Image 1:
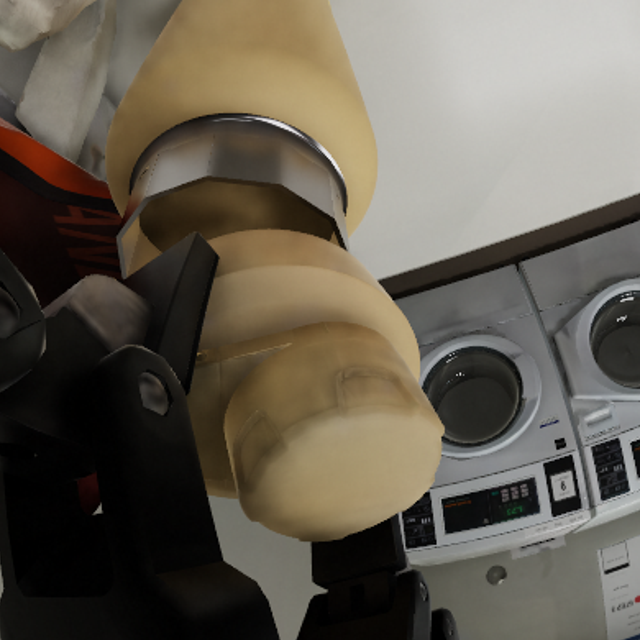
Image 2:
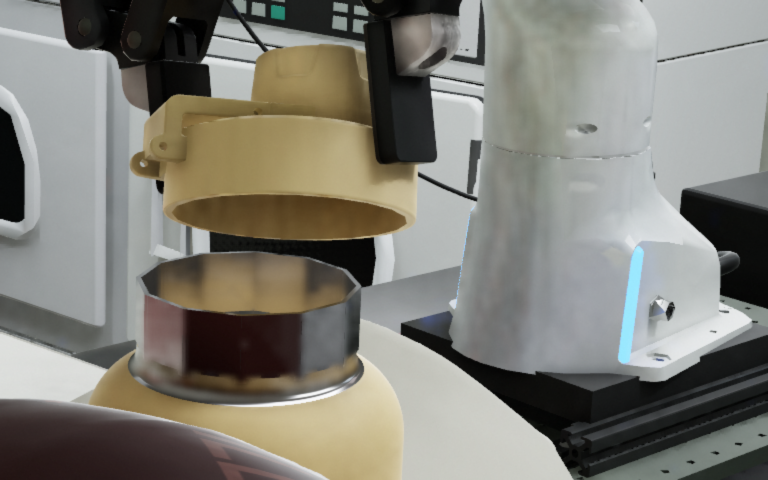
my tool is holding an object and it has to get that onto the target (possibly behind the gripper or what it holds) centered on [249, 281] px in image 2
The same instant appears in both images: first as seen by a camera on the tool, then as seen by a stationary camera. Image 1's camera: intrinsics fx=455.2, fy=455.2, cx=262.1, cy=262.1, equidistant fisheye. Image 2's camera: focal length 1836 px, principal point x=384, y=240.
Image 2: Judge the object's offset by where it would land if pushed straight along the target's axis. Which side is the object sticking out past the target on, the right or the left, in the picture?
right
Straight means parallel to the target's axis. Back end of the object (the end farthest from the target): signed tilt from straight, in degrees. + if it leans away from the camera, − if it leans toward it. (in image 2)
26°
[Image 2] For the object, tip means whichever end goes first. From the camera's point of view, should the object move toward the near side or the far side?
Toward the far side.
